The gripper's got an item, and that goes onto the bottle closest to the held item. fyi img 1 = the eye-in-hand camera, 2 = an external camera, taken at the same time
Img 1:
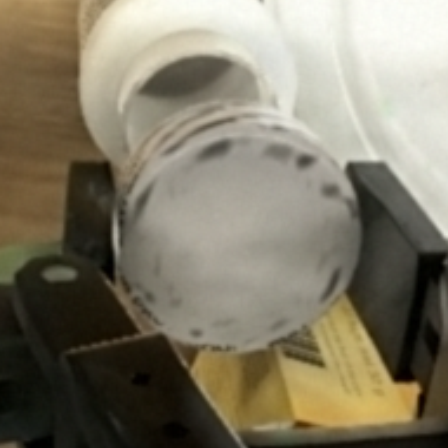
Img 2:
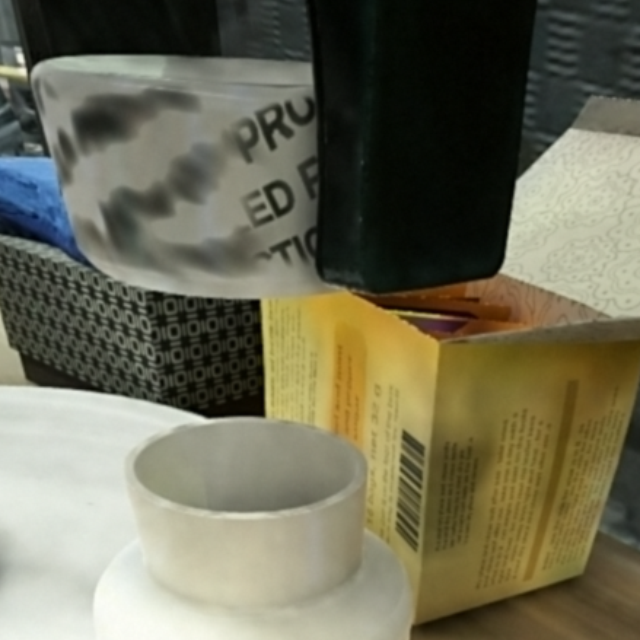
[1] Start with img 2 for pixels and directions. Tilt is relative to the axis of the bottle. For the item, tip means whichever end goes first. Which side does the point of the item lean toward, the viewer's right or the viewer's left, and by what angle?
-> The viewer's right, 3.9°
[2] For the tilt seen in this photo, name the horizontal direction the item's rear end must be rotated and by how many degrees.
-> Right, 3.9°
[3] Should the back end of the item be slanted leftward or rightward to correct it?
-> It should be slanted rightward.
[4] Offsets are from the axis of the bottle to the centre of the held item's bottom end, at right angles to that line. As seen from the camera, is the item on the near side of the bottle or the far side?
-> far
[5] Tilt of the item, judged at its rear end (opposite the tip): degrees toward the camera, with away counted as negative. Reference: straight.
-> 3.1°
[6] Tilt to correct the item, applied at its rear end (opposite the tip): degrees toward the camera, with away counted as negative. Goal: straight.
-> -3.1°
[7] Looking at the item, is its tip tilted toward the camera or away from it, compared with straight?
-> away
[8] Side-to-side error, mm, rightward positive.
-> 3.0 mm
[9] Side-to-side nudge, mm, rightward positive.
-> -3.0 mm
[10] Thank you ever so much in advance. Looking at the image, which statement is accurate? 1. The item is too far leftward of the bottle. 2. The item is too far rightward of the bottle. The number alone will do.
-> 2
